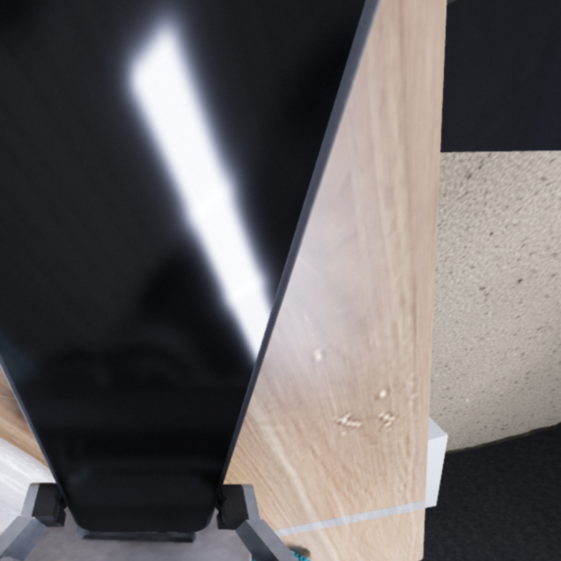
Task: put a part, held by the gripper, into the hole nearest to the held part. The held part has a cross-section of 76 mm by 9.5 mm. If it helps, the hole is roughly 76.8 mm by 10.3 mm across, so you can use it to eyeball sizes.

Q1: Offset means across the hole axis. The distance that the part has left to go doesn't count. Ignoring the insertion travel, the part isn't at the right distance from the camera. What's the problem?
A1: It's too close to the camera.

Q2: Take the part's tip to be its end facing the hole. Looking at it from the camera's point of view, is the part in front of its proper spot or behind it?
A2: front

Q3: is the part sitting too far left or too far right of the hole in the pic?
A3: too far right

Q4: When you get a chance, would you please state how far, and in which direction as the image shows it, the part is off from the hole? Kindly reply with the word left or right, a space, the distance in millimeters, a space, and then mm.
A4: right 5.3 mm

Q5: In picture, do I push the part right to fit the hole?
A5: No

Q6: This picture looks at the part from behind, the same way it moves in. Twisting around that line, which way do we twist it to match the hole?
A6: Clockwise.
